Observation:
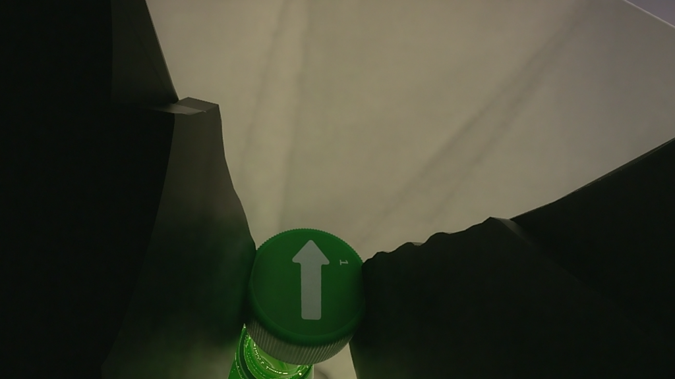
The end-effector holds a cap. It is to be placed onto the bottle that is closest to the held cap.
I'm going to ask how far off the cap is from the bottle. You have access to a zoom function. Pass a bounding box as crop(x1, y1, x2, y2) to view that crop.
crop(170, 139, 410, 379)
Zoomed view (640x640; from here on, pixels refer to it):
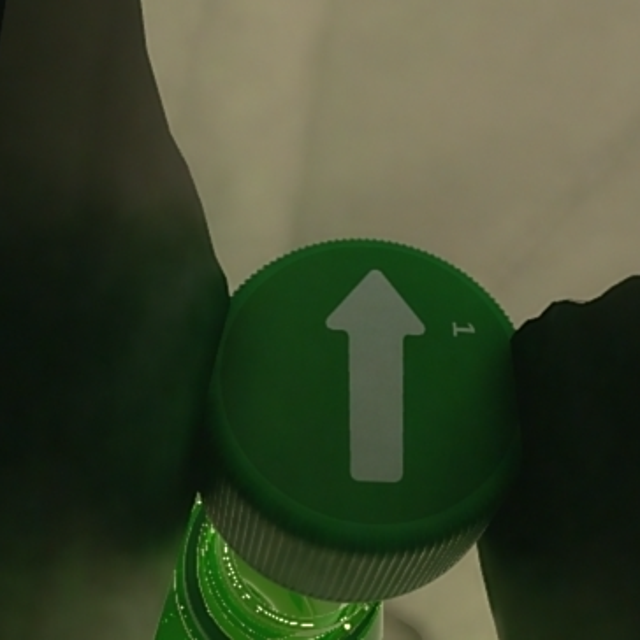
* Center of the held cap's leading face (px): (354, 433)
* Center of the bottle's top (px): (309, 529)
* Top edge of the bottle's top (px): (319, 442)
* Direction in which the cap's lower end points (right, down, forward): [-0.23, 0.69, 0.68]
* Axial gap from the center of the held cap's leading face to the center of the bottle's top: 46 mm
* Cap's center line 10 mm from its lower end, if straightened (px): (385, 389)
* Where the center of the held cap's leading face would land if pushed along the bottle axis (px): (261, 564)
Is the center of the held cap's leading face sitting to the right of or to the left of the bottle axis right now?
Left
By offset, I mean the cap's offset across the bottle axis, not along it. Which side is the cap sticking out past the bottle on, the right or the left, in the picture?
left
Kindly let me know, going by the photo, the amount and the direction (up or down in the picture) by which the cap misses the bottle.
Down, 5 mm
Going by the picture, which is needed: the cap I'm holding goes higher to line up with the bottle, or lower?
higher
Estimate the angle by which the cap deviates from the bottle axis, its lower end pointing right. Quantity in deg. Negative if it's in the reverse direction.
7
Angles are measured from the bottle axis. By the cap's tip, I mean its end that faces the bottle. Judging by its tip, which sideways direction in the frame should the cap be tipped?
Left
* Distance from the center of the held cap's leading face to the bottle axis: 8 mm
